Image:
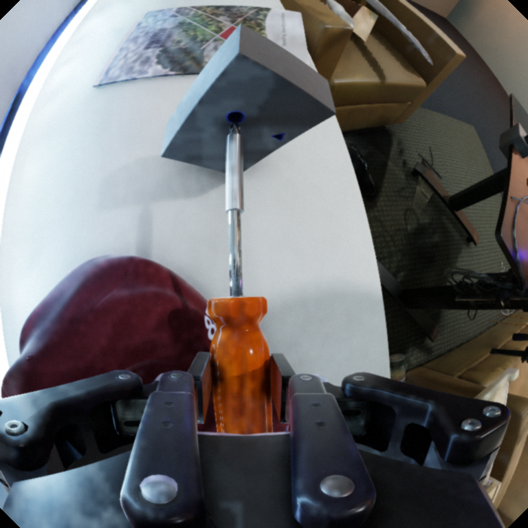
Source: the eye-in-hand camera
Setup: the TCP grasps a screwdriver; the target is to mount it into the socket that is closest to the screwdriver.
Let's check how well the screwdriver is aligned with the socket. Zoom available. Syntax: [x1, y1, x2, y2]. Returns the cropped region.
[190, 90, 290, 190]
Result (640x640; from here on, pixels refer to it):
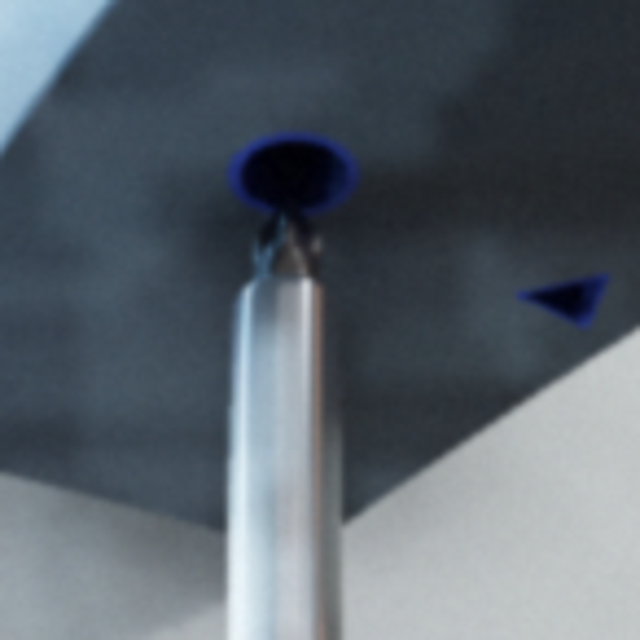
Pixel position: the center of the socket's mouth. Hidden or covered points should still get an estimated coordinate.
[293, 175]
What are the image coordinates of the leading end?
[288, 203]
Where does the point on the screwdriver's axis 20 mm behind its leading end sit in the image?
[286, 369]
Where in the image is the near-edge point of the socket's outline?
[295, 140]
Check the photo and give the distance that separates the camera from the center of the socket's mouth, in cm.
15.9 cm
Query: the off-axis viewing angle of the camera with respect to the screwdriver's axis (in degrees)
50
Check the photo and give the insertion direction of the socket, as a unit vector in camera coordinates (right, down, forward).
[-0.03, -0.99, 0.13]
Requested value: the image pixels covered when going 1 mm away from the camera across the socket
6.6
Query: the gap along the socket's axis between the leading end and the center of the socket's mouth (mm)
1.5
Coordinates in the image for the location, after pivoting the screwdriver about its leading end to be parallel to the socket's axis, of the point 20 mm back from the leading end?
[283, 367]
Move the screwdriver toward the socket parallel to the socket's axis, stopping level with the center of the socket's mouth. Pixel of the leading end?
[288, 191]
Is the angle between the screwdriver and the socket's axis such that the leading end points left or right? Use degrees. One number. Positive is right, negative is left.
-1
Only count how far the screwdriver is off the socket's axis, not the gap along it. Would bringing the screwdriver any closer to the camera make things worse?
No
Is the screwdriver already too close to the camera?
No
